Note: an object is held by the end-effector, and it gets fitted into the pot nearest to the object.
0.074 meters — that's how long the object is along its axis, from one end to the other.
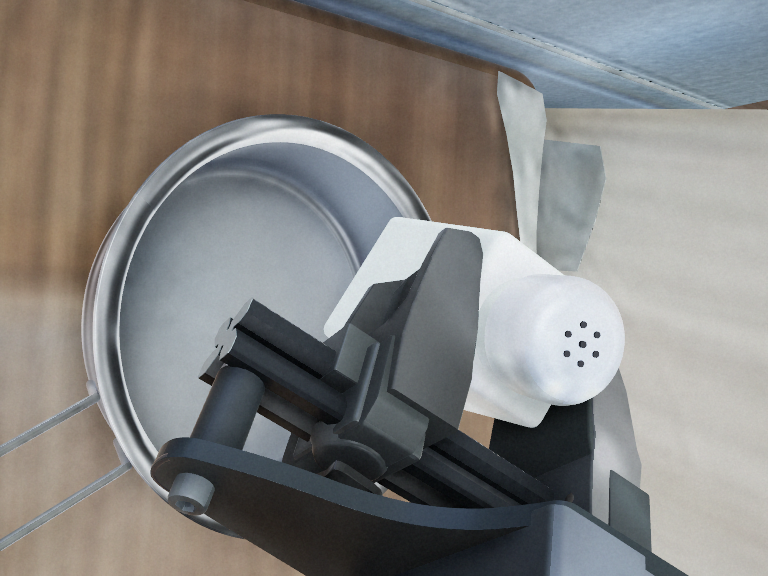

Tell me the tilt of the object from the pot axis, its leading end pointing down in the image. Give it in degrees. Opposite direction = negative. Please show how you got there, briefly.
Leading end at (409, 308)
50 mm back along its center line: (509, 329)
If it were straight, that would be at (574, 310)
The difference has a component of 20.4 px down in the image
At about 5.11 px/mm, that's 20.4 / 5.11 = 4.0 mm
Its back end leans asin(4.0 / 50) = 5° that way, so its leading end points up in the image
Answer: -5
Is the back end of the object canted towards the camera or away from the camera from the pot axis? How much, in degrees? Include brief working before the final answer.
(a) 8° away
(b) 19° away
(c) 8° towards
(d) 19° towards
If it were straight, the object would be seen about 42° from end-on
It's seen about 23° from end-on
Its back end leans 42 - 23 = 19° towards the camera, so its leading end points away from the camera
Answer: d
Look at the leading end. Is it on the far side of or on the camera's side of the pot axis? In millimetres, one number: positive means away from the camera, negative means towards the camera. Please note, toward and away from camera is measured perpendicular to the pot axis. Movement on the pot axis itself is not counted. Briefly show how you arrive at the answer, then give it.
Leading end at (409, 308), pot at (303, 326)
Gap along the axis ≈ 11.2 mm
Pushed straight in, it lands at (380, 308)
Its miss has a component of 76.2 px away from the camera
Scale that way ≈ 3.21 px/mm
Offset = 76.2 / 3.21 = 23.7 mm
Answer: 23.7
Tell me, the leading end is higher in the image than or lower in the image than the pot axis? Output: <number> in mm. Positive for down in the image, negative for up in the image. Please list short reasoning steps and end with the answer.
Leading end at (409, 308), pot at (303, 326)
Gap along the axis ≈ 11.2 mm
Pushed straight in, it lands at (380, 308)
Its miss has a component of 19.6 px up in the image
Scale that way ≈ 4.01 px/mm
Offset = 19.6 / 4.01 = 4.9 mm
Answer: -4.9
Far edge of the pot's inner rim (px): (444, 328)
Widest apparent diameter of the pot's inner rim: 396 px
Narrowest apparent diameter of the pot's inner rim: 330 px
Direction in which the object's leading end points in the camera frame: [-0.35, -0.05, 0.93]
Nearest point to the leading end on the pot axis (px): (331, 327)
